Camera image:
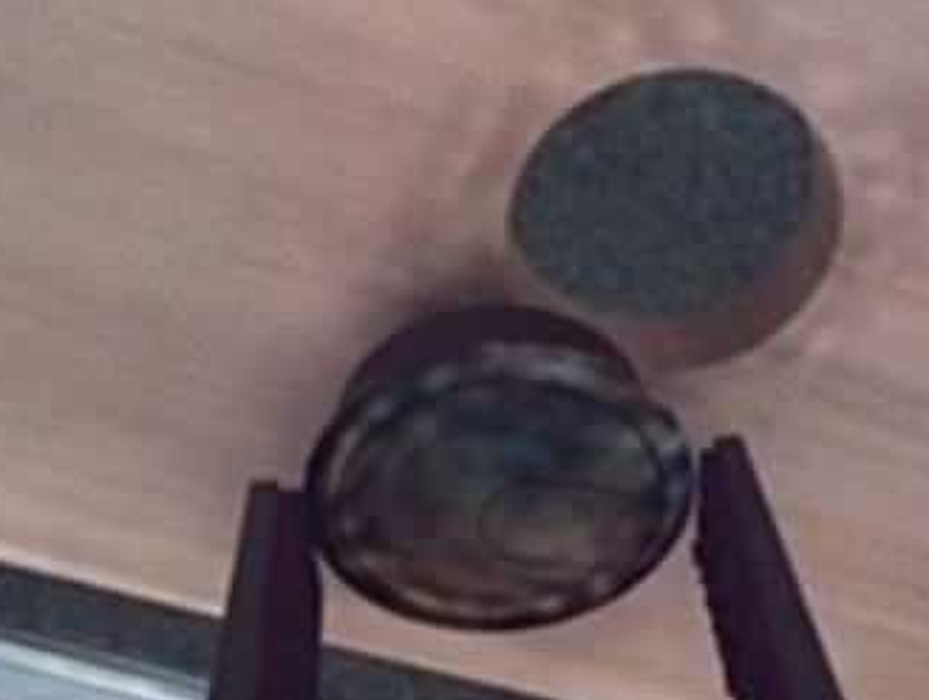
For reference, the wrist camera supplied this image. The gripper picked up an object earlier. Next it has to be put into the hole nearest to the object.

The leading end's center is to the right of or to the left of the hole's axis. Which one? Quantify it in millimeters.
left, 28.8 mm
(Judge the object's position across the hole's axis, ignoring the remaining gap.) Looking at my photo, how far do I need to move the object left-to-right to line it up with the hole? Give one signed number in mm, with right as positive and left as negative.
+28.8 mm
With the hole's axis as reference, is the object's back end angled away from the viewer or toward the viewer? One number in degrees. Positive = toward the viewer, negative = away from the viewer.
-6.5
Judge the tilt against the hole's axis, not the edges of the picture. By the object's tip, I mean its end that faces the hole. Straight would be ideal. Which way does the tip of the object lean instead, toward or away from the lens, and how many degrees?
Toward the lens, 6.5°
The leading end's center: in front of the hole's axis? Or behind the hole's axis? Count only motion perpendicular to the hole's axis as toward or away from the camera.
behind
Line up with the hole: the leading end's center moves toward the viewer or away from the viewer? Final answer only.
toward
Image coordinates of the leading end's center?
x=492, y=431
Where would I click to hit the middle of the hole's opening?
x=675, y=231
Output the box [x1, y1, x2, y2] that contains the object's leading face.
[333, 302, 650, 543]
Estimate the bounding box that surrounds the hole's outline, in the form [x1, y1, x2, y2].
[508, 71, 843, 372]
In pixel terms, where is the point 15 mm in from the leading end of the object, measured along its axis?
x=499, y=511
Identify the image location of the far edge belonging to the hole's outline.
x=695, y=371
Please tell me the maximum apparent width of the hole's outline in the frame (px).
338 px
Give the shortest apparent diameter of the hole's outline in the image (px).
294 px
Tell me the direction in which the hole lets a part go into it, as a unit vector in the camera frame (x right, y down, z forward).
[-0.04, -0.47, 0.88]
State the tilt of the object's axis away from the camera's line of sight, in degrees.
41.5°
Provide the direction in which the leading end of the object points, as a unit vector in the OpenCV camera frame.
[-0.06, -0.56, 0.82]
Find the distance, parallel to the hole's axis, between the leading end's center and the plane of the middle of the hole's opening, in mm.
10.1 mm
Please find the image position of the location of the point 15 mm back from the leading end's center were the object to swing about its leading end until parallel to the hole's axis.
x=496, y=501
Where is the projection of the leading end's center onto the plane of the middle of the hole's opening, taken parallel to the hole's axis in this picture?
x=490, y=389
